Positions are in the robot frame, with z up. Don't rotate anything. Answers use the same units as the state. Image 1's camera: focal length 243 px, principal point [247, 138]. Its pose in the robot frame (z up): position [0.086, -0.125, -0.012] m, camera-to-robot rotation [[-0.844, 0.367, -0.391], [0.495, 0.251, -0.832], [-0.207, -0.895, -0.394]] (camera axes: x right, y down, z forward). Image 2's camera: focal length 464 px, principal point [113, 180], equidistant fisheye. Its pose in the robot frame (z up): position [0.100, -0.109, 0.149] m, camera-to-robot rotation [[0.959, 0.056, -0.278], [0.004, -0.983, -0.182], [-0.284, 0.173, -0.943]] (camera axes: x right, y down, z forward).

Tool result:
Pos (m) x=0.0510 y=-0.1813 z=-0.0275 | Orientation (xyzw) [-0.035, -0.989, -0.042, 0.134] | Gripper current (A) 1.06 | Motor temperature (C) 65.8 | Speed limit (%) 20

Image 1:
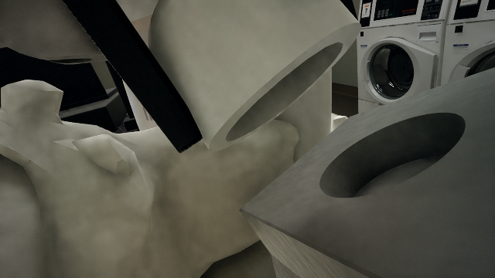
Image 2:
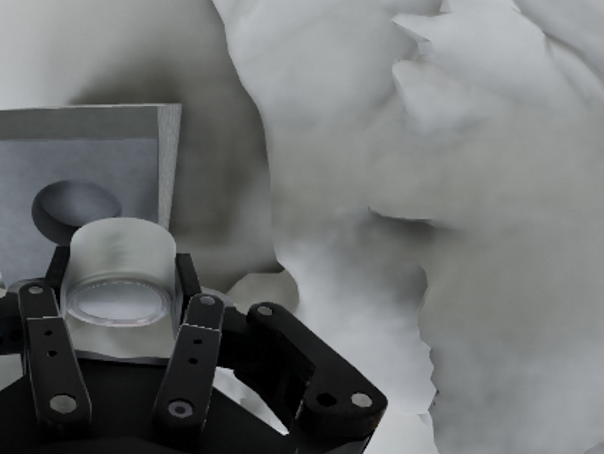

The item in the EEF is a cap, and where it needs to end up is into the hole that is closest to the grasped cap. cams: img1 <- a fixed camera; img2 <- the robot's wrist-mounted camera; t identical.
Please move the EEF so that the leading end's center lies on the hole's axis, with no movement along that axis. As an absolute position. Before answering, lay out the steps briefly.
Now at x=0.0510 y=-0.1813 z=-0.0275
Move by x=-0.0244 y=-0.0099 z=0.0006
x: 0.0510 - 0.0244 = 0.0266
y: -0.1813 - 0.0099 = -0.1912
z: -0.0275 + 0.0006 = -0.0269
So: x=0.0266 y=-0.1912 z=-0.0269
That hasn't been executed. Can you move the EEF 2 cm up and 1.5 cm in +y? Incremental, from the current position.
x=0.0000 y=0.0150 z=0.0200
